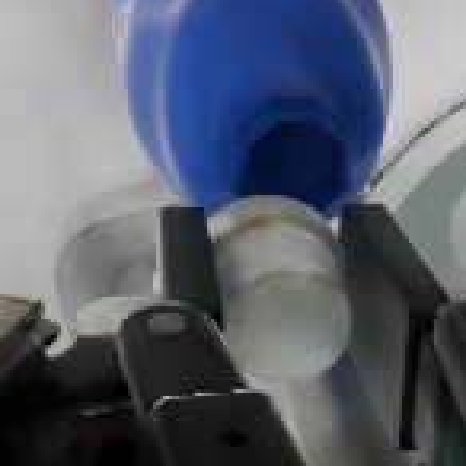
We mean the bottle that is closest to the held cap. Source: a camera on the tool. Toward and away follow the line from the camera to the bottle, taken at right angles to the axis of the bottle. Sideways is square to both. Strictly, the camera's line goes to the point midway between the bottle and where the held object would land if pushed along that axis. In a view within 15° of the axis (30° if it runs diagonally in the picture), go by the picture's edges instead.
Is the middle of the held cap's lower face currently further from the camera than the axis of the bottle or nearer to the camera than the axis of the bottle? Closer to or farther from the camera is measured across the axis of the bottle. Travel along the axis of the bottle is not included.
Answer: Further
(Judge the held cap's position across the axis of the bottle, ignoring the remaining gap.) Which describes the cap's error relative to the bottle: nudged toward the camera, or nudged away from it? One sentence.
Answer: It's nudged away from the camera.
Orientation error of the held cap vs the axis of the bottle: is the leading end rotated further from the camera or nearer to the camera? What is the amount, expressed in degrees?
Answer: 4 deg further
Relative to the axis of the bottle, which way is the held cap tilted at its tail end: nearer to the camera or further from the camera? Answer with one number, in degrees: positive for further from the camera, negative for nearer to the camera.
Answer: -4
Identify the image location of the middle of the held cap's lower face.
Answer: (263, 262)
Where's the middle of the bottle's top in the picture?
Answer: (295, 167)
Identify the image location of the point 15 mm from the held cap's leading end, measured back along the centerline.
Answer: (277, 302)
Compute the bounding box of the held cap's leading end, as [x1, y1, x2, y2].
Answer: [188, 193, 339, 329]
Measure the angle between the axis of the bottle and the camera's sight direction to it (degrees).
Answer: 25
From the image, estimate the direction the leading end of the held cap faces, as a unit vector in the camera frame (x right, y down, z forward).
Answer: [0.02, -0.34, 0.94]
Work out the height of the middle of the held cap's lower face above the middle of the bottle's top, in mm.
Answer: 3.4
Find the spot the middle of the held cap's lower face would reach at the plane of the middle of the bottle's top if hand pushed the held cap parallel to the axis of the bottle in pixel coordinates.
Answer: (260, 253)
